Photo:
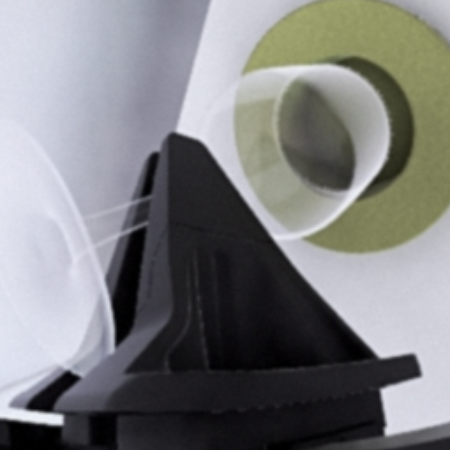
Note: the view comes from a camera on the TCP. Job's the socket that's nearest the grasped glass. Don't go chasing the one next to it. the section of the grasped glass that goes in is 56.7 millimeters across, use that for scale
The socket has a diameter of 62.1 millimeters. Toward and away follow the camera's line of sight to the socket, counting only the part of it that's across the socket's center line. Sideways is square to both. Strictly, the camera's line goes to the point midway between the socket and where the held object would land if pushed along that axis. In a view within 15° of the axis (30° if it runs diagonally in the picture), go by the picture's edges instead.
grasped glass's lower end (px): (330,129)
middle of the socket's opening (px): (341,129)
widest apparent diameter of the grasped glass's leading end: 129 px
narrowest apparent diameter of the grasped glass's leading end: 113 px
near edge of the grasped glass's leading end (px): (387,106)
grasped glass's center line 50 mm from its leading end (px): (261,161)
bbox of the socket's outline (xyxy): [277, 55, 413, 201]
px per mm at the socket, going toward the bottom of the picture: 2.4
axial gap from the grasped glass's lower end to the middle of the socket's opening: 5 mm
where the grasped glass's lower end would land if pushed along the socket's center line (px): (335,127)
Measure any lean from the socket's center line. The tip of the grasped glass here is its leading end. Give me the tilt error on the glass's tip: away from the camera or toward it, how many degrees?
Toward the camera, 5°
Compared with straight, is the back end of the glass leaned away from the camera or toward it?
Away from the camera
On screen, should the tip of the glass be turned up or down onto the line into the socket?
down
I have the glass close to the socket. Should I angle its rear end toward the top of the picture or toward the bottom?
Top
